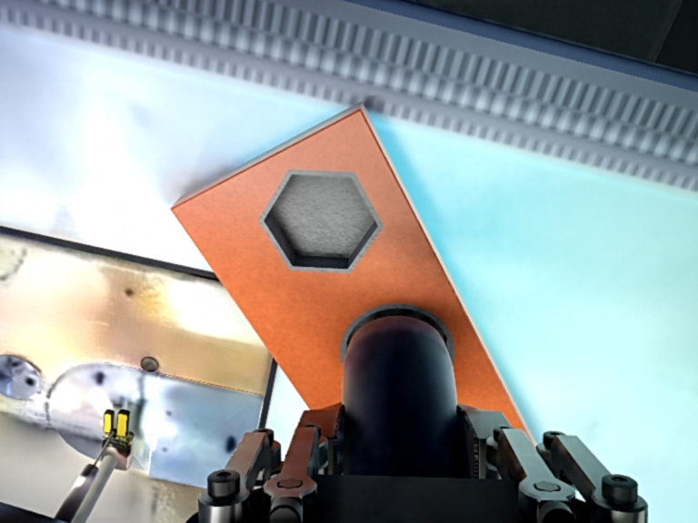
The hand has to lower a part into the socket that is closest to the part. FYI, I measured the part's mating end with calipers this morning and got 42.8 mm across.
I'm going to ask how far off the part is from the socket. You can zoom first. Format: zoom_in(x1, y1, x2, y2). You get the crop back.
zoom_in(240, 230, 500, 490)
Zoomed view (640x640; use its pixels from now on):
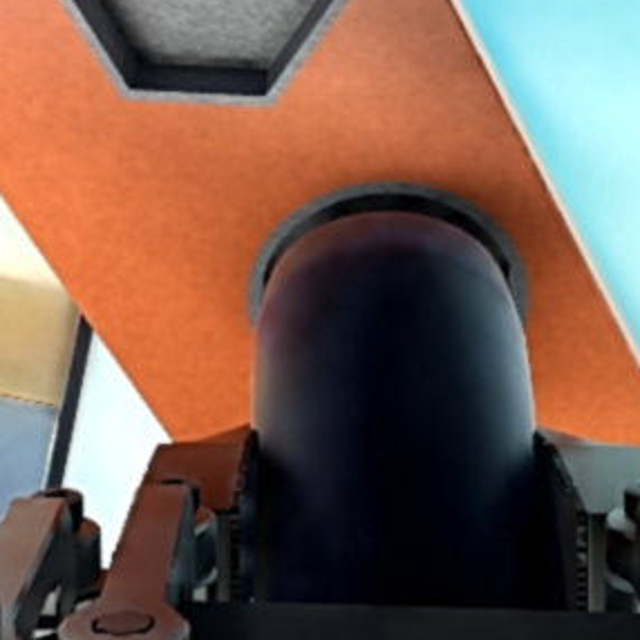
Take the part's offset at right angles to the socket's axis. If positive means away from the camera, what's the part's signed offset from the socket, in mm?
-2.9 mm
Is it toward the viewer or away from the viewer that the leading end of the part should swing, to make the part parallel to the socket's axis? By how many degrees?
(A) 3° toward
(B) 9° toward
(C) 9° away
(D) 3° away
C
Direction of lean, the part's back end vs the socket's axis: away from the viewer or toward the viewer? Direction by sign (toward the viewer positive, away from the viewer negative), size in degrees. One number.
-9
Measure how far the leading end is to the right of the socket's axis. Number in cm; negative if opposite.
-0.02
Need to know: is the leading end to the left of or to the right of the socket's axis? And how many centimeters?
0.02 cm left
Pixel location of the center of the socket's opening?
(387, 302)
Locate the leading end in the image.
(385, 297)
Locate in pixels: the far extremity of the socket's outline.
(392, 404)
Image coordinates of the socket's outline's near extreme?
(381, 192)
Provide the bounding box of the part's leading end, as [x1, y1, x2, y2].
[267, 206, 505, 380]
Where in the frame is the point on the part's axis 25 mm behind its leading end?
(391, 409)
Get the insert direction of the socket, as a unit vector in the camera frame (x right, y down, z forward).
[0.04, -0.44, 0.90]
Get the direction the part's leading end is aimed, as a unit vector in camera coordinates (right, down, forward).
[0.03, -0.57, 0.82]
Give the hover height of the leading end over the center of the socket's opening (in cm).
0.26
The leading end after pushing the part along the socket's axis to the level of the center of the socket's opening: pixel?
(385, 288)
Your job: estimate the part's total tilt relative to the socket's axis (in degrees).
9
